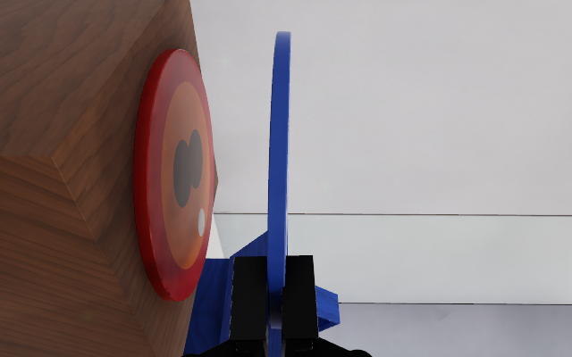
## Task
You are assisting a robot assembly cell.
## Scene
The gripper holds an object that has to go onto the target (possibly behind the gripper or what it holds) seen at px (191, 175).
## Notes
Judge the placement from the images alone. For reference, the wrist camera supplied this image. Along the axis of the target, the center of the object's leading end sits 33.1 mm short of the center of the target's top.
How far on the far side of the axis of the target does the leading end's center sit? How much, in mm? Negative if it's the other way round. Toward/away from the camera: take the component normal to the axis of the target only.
-20
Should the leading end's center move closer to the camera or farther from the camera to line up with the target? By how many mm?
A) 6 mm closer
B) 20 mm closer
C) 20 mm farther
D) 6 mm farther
C
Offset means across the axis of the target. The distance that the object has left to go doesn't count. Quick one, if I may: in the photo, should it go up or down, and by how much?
Up, 1 mm
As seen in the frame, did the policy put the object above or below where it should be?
Below
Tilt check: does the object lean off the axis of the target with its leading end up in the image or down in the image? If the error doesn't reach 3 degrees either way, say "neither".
neither
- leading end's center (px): (276, 179)
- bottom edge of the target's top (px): (190, 296)
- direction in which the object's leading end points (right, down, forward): [-1.00, -0.02, 0.01]
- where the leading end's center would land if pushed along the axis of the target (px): (176, 179)
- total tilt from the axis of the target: 1 degree
